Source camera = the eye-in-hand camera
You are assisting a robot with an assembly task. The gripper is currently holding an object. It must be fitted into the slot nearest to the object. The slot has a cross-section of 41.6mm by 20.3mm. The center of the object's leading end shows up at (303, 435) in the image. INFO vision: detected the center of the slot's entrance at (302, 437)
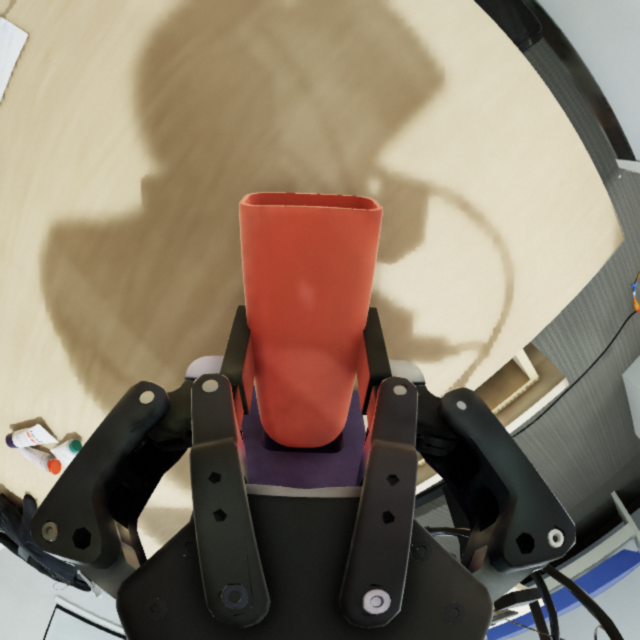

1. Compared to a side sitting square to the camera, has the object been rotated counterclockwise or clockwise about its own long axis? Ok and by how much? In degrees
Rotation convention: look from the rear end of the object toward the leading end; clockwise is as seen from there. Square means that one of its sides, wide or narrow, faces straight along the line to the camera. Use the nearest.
counterclockwise, 2 degrees
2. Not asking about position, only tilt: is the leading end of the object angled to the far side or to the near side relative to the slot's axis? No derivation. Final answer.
far side
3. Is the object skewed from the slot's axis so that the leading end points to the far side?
yes
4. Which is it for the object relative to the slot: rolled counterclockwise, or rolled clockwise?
counterclockwise
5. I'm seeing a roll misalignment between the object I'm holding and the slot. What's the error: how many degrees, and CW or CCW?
2° CCW
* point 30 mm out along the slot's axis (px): (304, 392)
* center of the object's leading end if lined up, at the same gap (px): (302, 435)
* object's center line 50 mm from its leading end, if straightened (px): (306, 352)
